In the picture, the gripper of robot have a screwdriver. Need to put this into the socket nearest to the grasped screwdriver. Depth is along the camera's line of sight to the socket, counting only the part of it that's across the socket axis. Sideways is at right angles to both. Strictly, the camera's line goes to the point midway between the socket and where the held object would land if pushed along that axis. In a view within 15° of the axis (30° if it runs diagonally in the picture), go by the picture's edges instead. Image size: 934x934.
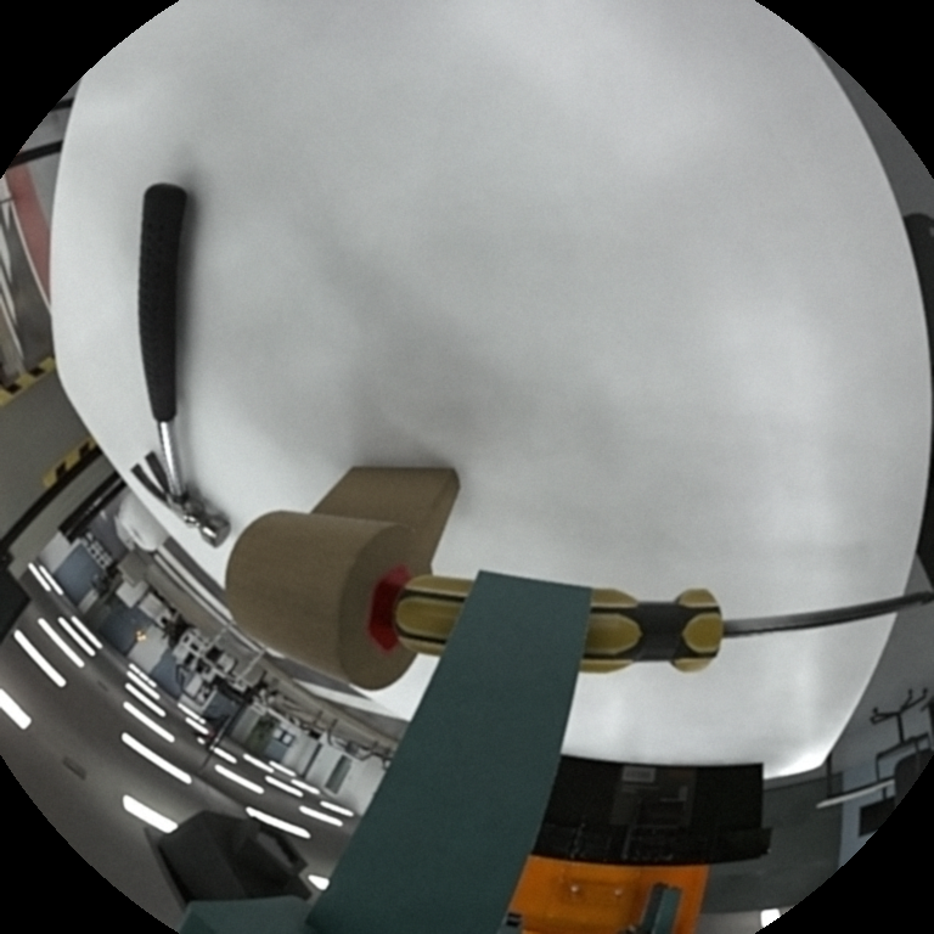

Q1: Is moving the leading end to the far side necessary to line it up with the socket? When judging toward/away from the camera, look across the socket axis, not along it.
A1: Yes
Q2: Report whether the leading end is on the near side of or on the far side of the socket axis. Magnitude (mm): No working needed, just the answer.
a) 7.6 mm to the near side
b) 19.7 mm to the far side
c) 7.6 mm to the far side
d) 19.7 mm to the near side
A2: a
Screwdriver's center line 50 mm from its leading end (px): (596, 630)
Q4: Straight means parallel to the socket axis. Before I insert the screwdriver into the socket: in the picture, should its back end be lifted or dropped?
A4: Dropped
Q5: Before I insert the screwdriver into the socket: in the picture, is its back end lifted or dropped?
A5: Lifted
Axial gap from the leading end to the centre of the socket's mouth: 5.6 mm
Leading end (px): (397, 609)
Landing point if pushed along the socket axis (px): (380, 605)
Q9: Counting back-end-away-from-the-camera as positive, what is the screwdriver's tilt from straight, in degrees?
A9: 8 degrees
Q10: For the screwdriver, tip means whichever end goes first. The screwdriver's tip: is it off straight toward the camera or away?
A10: Toward, by 8°.
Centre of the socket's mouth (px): (394, 609)
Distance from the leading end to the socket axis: 7.6 mm
